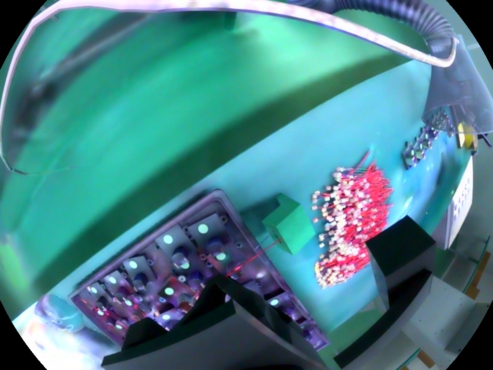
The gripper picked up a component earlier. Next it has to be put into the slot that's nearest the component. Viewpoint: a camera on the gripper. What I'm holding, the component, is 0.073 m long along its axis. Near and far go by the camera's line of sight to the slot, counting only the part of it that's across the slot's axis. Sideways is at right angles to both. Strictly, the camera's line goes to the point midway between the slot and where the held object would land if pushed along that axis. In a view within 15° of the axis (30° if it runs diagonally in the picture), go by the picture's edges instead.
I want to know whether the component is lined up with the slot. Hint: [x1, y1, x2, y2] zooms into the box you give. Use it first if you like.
[200, 200, 300, 300]
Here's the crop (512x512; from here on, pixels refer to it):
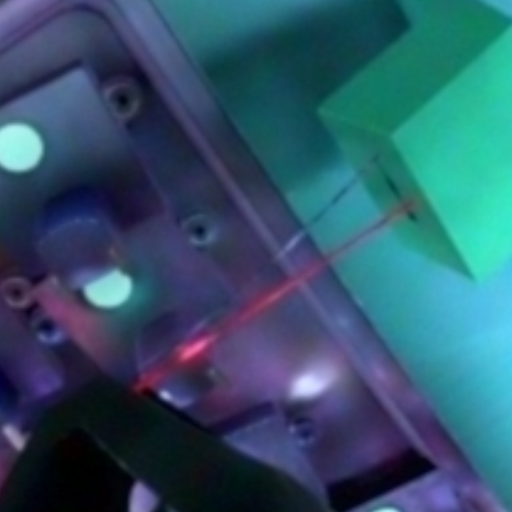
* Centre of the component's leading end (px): (397, 178)
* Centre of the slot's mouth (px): (396, 191)
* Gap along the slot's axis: 1 mm
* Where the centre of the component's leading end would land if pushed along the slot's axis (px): (401, 175)
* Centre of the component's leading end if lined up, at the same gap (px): (393, 194)

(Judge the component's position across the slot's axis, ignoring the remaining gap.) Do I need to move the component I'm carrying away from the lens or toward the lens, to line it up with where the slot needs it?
I need to move it away from the lens.

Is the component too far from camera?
No

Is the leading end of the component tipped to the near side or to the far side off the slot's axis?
Near side
